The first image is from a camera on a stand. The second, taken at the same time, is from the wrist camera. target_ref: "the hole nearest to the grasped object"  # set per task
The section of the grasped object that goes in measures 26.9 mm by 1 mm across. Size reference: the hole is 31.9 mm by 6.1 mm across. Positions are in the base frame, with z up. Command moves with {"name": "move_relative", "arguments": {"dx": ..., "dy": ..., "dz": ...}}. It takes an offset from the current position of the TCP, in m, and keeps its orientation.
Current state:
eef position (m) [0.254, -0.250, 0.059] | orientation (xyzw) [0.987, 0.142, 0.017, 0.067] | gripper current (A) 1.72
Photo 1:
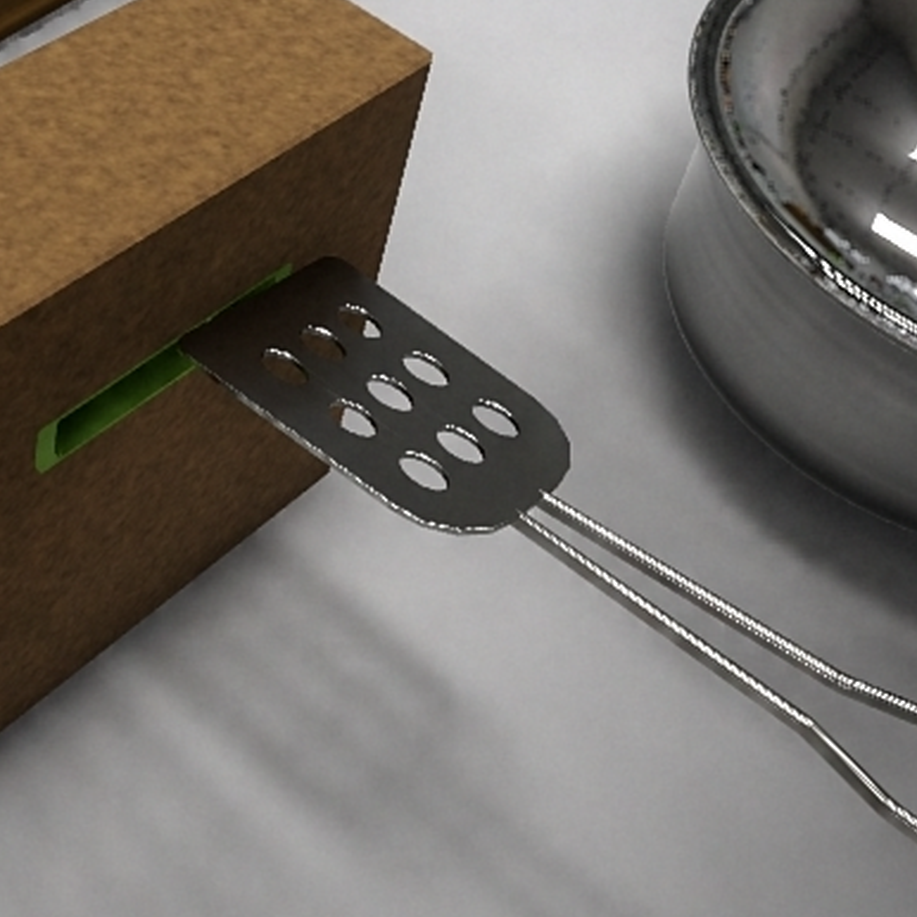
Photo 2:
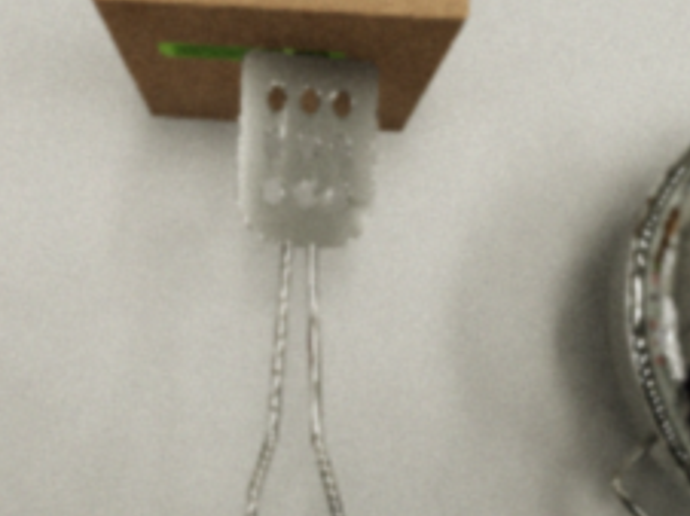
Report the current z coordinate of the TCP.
0.059
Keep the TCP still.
{"name": "move_relative", "arguments": {"dx": 0.000, "dy": 0.000, "dz": 0.000}}
